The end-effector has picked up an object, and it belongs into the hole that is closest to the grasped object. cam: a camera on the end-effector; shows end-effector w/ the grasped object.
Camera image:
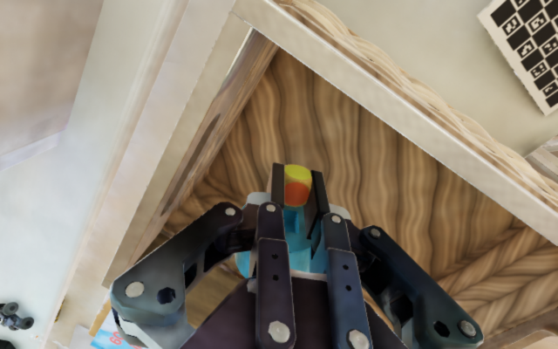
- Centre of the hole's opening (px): (282, 219)
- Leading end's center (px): (290, 197)
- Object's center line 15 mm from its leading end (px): (296, 177)
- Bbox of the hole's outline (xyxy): [264, 207, 299, 233]
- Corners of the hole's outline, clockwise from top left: (266, 207), (298, 211), (299, 233), (264, 228)
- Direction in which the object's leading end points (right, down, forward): [-0.21, 0.84, 0.50]
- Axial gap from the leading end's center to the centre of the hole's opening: 18.9 mm
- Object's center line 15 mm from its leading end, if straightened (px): (294, 177)
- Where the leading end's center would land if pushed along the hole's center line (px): (285, 220)
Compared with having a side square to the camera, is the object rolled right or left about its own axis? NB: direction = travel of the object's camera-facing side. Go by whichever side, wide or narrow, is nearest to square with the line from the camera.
Right
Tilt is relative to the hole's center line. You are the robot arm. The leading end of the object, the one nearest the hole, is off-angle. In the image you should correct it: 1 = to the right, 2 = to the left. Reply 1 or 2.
1
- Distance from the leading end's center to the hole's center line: 2.5 mm
